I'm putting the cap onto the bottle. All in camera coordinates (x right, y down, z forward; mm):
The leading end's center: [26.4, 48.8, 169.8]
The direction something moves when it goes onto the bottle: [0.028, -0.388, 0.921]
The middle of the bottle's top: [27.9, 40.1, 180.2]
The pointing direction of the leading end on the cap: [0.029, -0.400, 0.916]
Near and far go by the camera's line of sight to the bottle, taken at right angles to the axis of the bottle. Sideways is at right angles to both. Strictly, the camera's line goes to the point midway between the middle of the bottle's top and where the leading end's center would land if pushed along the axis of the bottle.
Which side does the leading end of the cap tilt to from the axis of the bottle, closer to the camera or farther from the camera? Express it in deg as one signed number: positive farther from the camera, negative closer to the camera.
-1
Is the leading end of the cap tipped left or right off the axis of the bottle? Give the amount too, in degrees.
0°
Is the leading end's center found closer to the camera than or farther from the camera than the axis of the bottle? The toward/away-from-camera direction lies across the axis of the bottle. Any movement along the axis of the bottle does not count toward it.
Farther
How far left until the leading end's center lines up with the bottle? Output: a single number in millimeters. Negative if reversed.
-2
